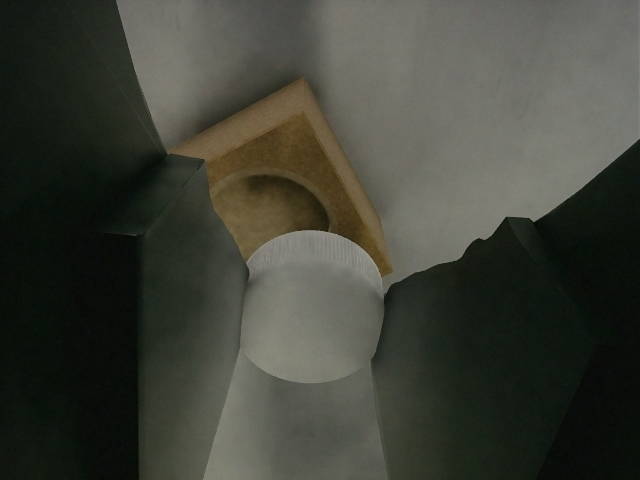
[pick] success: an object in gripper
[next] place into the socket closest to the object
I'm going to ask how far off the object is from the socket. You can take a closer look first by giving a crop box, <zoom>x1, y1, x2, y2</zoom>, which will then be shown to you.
<zoom>170, 60, 550, 440</zoom>
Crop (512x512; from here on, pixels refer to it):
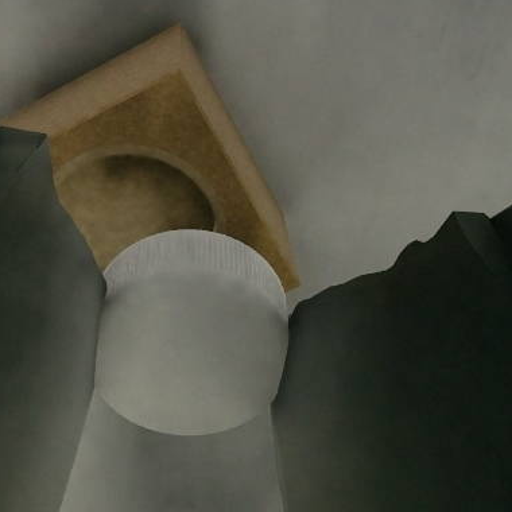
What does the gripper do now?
Move the object 10.0 mm to the left and 1.3 mm nearer to the camera. Then slide it straight in.
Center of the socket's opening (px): [130, 234]
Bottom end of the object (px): [189, 313]
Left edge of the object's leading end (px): [92, 307]
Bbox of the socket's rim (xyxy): [43, 154, 216, 305]
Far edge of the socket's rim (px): [127, 304]
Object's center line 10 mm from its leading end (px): [188, 356]
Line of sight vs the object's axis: 35 deg
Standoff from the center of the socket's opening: 20.1 mm
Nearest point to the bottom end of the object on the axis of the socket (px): [121, 302]
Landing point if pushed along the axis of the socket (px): [189, 244]
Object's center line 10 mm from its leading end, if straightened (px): [190, 356]
